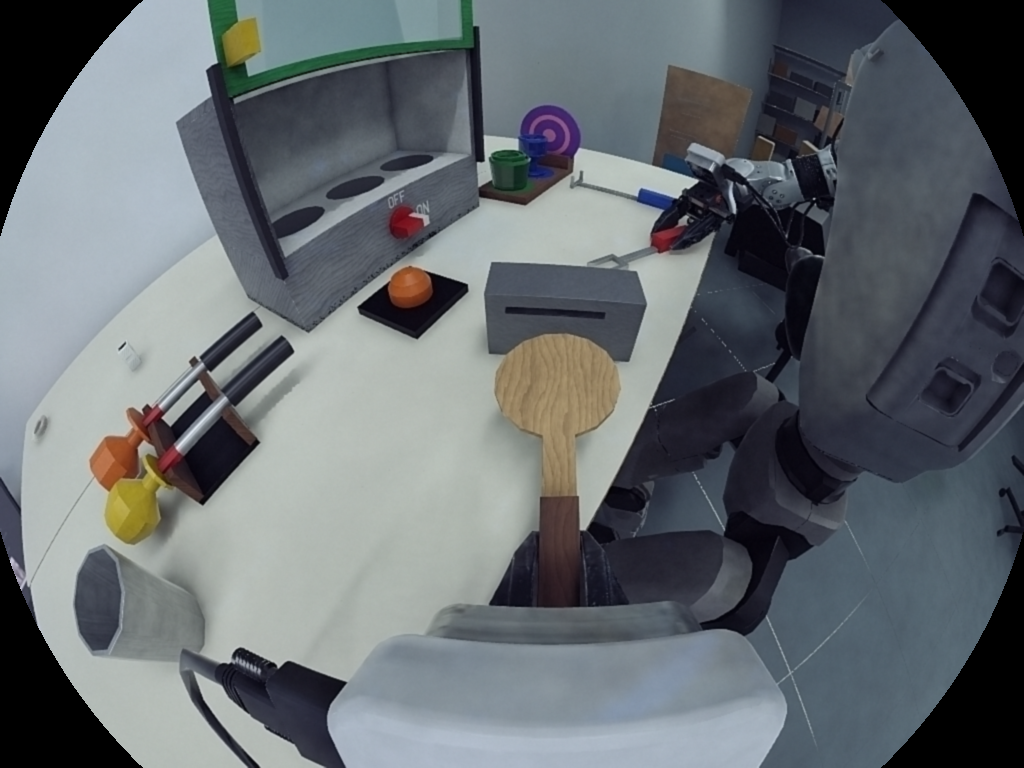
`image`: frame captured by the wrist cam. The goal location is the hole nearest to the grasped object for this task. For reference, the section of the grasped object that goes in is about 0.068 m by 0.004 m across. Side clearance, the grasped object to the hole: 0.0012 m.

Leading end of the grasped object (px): (555, 335)
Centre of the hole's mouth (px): (555, 312)
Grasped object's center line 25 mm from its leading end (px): (556, 368)
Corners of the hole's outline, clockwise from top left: (504, 306), (605, 312), (604, 319), (504, 313)
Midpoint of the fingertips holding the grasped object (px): (559, 535)
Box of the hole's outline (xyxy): [504, 306, 605, 319]
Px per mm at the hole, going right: 1.4
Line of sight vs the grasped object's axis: 47°
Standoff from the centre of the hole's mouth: 3.62 cm
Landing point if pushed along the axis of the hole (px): (555, 299)
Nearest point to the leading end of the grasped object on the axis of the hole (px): (555, 349)
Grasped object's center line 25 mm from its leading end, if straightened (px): (555, 366)

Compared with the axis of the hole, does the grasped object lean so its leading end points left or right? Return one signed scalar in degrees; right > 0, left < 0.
-2

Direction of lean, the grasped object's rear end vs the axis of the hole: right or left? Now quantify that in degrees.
2° right

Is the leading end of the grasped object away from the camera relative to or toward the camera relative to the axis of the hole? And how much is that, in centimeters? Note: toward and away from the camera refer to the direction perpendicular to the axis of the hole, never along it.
1.18 cm toward

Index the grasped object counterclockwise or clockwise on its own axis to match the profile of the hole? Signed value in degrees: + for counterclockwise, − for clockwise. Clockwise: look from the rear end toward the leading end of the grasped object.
-6

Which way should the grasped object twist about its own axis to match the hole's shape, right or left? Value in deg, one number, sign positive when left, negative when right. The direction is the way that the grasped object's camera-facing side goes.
-6

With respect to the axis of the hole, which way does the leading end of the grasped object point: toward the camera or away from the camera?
Toward

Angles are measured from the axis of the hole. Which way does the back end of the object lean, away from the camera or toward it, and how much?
Away from the camera, 4 degrees.
